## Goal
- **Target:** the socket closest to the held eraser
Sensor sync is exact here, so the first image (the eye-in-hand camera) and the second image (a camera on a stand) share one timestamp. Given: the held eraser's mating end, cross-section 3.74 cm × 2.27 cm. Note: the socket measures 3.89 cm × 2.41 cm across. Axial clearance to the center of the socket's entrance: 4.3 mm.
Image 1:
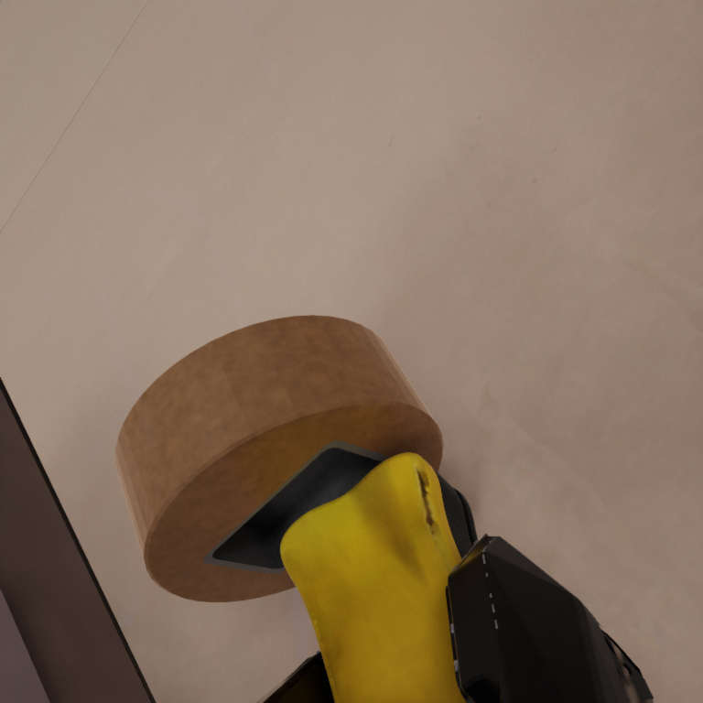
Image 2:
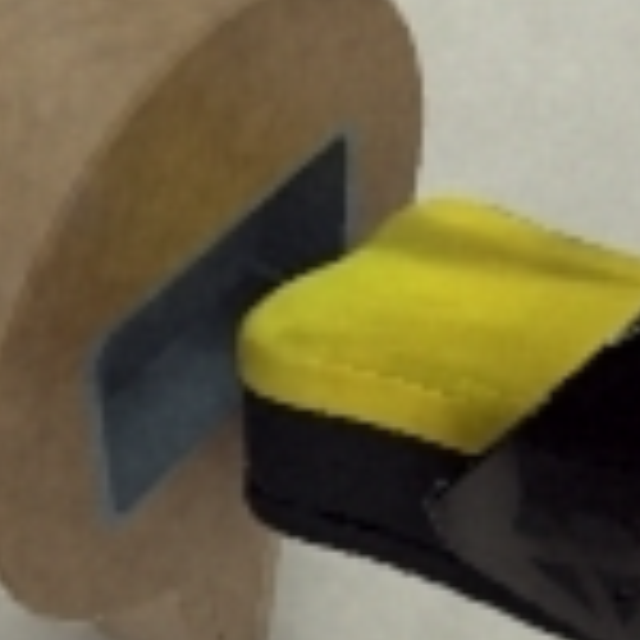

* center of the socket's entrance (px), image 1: (304, 512)
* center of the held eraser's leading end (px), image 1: (366, 506)
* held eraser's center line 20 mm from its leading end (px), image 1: (396, 582)
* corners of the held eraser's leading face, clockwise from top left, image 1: (279, 524), (400, 442), (448, 488), (335, 563)
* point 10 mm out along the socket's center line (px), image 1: (322, 550)
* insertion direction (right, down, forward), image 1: [-0.41, -0.68, 0.60]
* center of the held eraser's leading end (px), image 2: (324, 343)
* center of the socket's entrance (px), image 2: (232, 324)
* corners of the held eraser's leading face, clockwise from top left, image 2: (221, 312), (411, 191), (407, 369), (234, 501)
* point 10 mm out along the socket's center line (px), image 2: (315, 367)
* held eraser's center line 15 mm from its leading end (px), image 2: (448, 386)
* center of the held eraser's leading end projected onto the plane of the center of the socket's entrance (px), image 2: (291, 326)
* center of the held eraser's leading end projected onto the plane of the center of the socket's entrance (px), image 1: (358, 490)

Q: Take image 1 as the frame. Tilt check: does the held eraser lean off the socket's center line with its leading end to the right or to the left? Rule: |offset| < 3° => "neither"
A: right

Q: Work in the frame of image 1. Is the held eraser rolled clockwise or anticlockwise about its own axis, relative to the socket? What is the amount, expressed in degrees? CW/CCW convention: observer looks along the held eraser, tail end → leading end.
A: clockwise, 11°

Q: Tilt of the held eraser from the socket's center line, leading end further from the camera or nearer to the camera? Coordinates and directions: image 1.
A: further

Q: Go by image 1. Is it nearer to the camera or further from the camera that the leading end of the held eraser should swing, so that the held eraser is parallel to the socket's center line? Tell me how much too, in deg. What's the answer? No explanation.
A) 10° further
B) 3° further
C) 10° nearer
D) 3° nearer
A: C

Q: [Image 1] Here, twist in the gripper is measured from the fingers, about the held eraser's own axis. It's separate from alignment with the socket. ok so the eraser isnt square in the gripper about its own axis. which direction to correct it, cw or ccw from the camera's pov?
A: ccw

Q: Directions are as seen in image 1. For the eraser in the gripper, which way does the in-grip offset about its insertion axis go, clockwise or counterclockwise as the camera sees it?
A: clockwise

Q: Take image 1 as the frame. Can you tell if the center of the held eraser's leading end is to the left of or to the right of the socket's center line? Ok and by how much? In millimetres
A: right, 13 mm

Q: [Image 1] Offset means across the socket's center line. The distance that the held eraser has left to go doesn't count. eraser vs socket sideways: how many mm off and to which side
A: 13 mm, right
